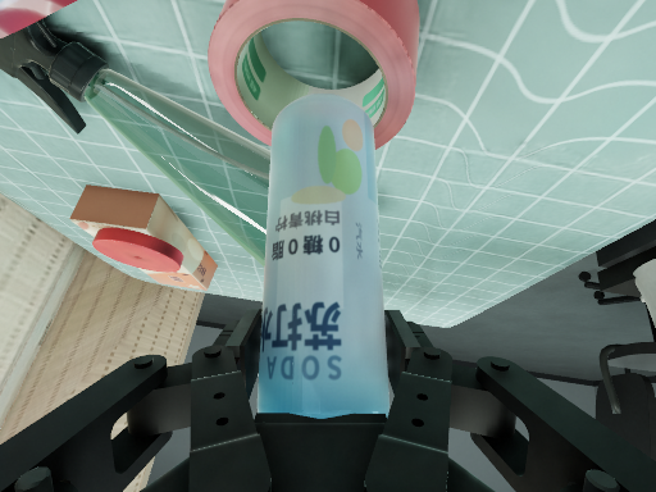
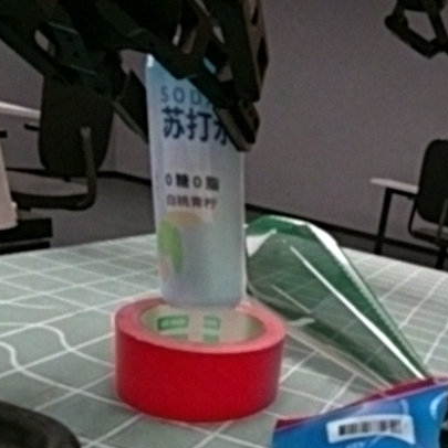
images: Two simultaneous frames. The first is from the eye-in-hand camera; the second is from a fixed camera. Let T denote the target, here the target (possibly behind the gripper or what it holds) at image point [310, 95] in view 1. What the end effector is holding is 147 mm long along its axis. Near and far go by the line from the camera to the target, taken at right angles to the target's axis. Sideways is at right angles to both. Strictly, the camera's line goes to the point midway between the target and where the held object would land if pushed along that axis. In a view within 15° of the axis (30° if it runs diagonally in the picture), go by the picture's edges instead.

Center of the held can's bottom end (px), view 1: (323, 122)
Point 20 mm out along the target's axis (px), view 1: (303, 126)
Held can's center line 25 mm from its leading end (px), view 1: (323, 164)
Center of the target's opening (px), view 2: (205, 321)
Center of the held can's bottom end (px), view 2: (204, 305)
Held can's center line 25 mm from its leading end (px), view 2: (203, 267)
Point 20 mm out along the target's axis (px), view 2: (207, 291)
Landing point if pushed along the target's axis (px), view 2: (204, 314)
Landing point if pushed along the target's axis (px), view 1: (324, 113)
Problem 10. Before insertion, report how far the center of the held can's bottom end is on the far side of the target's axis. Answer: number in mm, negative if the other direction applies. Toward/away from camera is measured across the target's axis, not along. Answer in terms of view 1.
9.3
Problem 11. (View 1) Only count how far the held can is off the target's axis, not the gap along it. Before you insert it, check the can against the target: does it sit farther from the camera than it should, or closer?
Farther
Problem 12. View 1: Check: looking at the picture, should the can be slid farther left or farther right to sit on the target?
Farther left
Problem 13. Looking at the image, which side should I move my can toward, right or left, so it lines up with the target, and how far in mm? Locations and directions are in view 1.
Left, 8.8 mm
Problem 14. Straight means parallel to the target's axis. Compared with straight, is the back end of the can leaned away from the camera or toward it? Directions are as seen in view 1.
Away from the camera
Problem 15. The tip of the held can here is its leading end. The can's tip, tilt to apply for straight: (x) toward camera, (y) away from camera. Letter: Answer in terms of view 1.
y
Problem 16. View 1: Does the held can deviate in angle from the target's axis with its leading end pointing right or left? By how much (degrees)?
10° left
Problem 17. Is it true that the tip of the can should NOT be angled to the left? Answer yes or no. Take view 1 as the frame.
yes
